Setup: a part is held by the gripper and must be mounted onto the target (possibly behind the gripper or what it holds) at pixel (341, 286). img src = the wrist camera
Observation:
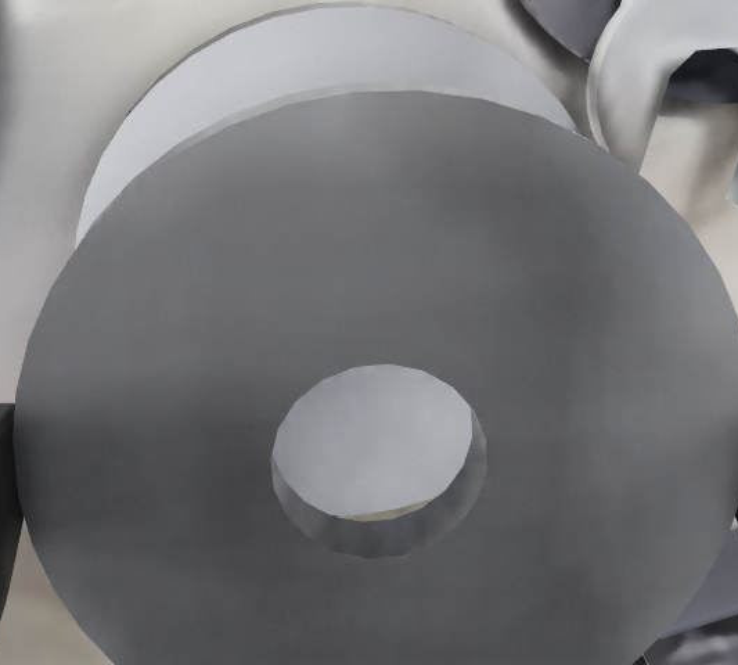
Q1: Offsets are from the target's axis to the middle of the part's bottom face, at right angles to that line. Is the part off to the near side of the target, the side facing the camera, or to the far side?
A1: far

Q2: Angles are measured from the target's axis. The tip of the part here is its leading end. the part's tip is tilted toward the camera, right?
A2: no

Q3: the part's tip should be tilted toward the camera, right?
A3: yes

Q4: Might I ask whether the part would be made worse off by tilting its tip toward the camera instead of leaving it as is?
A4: No
